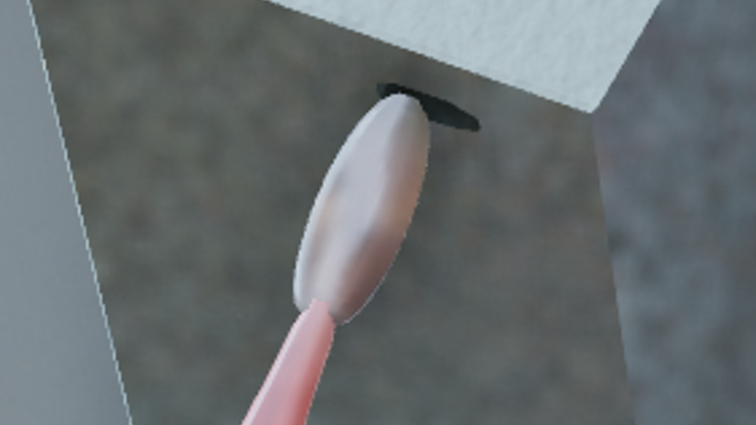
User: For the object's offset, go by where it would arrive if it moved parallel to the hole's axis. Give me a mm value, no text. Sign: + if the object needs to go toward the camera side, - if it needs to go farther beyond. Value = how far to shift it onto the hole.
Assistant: -1.6

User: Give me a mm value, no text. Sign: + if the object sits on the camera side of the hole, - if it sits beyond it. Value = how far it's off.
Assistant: 1.6

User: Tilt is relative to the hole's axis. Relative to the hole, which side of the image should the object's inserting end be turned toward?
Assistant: Right

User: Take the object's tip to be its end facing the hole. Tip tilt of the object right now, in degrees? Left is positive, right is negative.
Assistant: +8°

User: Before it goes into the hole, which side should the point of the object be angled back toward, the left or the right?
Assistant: It should be angled back toward the right.

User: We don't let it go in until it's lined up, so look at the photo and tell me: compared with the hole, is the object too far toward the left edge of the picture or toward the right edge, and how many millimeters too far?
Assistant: Toward the left edge, 1.4 mm

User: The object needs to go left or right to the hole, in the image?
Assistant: Right

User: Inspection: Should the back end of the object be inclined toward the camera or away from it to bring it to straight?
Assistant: The back end should be inclined 7° toward the camera.
